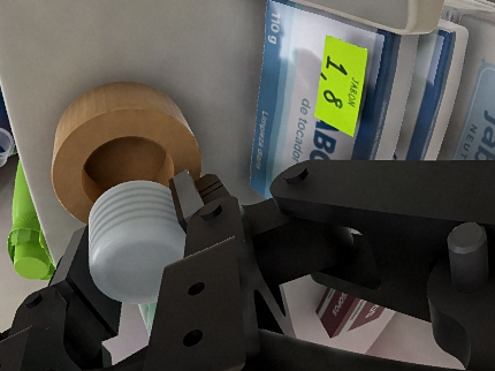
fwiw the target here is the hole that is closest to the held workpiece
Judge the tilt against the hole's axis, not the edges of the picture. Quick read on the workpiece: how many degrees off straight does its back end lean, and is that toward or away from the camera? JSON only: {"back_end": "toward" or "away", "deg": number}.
{"back_end": "toward", "deg": 7}

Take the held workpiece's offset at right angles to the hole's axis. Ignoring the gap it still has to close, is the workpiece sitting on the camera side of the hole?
No
